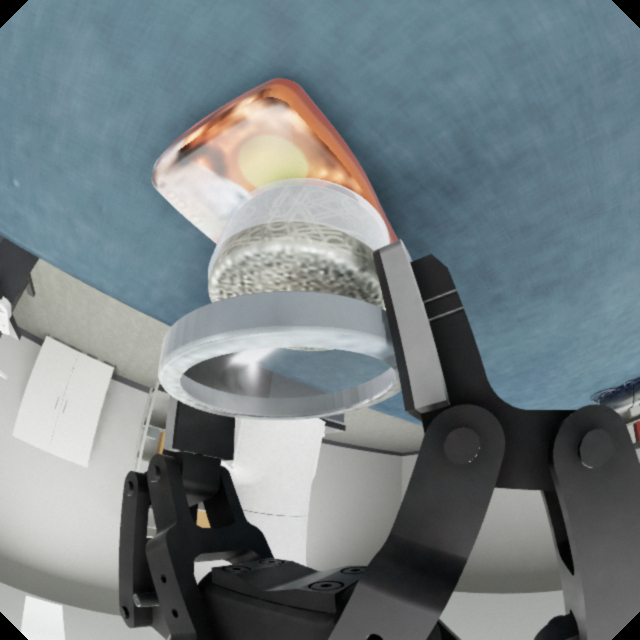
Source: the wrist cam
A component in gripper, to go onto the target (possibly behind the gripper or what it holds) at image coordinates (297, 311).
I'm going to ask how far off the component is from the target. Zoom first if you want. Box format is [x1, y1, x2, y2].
[120, 130, 470, 480]
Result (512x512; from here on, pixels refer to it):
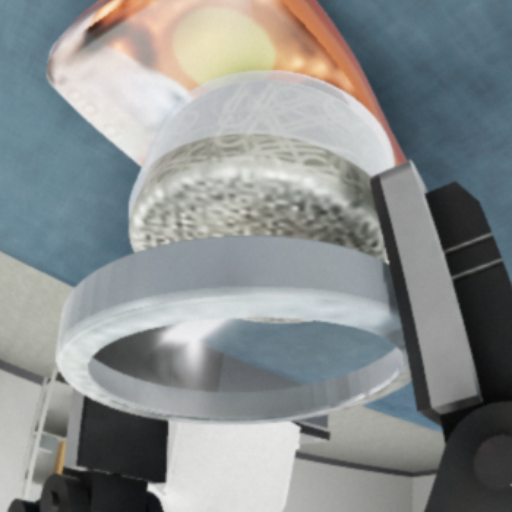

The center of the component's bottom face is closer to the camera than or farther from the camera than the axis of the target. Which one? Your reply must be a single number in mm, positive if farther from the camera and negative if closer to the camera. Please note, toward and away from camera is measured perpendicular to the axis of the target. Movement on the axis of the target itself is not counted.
-4.8

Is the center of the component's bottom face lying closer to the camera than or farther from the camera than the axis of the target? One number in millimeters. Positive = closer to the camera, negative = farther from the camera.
4.8

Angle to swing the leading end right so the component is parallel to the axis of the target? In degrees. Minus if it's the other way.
8.9

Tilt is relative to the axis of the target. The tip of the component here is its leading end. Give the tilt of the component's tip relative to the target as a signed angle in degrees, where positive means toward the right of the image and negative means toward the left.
-8.9°

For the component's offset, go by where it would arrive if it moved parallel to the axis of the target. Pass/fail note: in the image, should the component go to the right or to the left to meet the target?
To the right

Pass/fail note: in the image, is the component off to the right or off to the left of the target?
Off to the left

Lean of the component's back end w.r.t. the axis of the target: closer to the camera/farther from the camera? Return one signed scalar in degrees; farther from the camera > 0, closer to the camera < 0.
0.1

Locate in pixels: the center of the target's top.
(259, 265)

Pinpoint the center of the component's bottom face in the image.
(244, 343)

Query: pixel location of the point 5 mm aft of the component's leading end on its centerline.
(245, 370)

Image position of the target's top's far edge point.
(250, 324)

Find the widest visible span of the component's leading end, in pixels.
360 px

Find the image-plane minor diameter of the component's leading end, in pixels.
159 px

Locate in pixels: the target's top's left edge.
(129, 247)

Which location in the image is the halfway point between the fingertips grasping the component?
(245, 276)

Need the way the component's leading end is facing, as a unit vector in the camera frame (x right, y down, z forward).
[-0.08, -0.85, 0.52]

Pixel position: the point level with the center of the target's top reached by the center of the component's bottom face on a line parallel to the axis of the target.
(257, 251)

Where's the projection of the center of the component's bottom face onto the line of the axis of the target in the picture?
(247, 353)
